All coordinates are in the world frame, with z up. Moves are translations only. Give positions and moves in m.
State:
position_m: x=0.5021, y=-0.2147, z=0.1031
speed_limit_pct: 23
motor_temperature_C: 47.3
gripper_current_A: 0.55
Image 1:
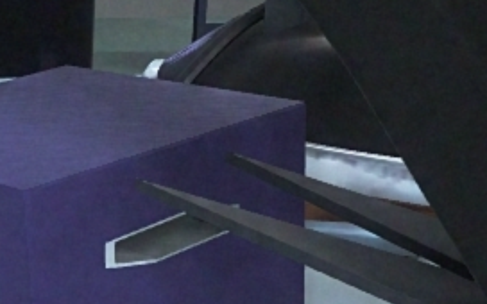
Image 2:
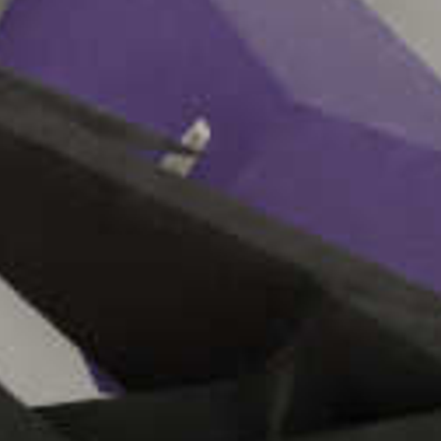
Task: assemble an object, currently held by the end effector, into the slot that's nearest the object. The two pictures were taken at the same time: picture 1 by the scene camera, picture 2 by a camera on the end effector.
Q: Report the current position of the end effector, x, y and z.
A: x=0.5021, y=-0.2147, z=0.1031
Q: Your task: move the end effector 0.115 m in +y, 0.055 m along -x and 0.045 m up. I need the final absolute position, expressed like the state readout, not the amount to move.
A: x=0.4471, y=-0.0997, z=0.1481
